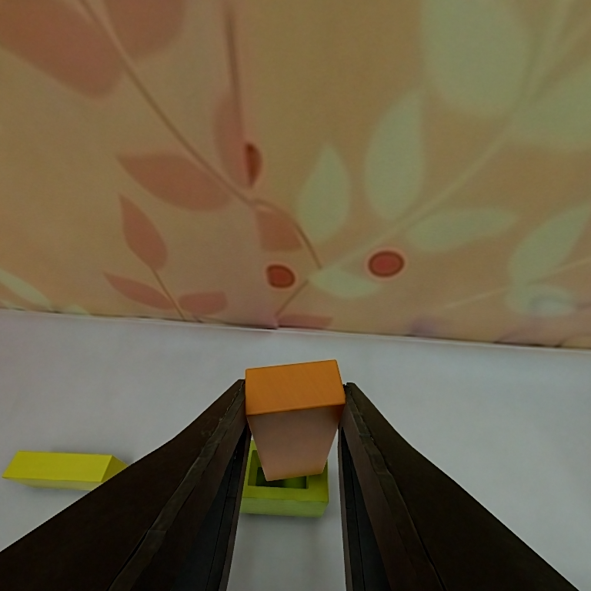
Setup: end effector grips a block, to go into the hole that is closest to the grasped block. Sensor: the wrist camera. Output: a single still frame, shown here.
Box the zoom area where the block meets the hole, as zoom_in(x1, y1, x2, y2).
zoom_in(240, 350, 390, 500)
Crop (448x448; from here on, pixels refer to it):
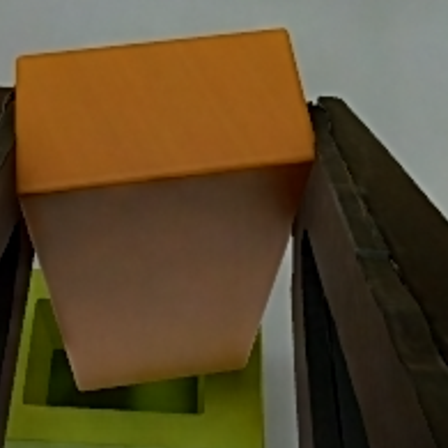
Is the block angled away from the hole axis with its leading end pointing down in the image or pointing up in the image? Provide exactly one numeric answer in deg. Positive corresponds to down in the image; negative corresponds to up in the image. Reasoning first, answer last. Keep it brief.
Leading end at (158, 333)
50 mm back along its center line: (159, 236)
If it were straight, that would be at (158, 229)
The difference has a component of 7.6 px down in the image
At about 7.9 px/mm, that's 7.6 / 7.9 = 1.0 mm
Its tail end leans asin(1.0 / 50) = 1° that way, so its leading end points up in the image
Answer: -1
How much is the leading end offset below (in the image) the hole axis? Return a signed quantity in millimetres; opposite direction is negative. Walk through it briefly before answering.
Leading end at (158, 333), hole at (116, 354)
Gap along the axis ≈ 2.4 mm
Pushed straight in, it lands at (158, 337)
Its miss has a component of 17.0 px up in the image
Scale that way ≈ 6.47 px/mm
Offset = 17.0 / 6.47 = 2.6 mm
Answer: -2.6
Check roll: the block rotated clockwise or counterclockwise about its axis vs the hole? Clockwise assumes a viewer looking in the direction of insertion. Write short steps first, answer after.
Across its leading end, its midline runs from (75, 344) to (238, 322)
Matched to the hole, that would run from (76, 328) to (240, 337)
So it's rolled about 10° counterclockwise
Answer: Counterclockwise
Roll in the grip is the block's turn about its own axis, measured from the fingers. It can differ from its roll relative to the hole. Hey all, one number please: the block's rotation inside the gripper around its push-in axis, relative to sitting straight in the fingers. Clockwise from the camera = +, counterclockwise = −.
-10°
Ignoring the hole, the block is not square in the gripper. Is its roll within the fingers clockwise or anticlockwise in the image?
Anticlockwise
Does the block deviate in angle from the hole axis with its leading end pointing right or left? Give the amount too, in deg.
0 degrees
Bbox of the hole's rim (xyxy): [21, 297, 205, 415]
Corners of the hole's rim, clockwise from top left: (36, 297), (205, 306), (204, 415), (21, 404)
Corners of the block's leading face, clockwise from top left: (73, 299), (231, 278), (246, 369), (78, 392)
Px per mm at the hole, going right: 5.8
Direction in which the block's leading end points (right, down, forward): [-0.01, 0.68, 0.73]
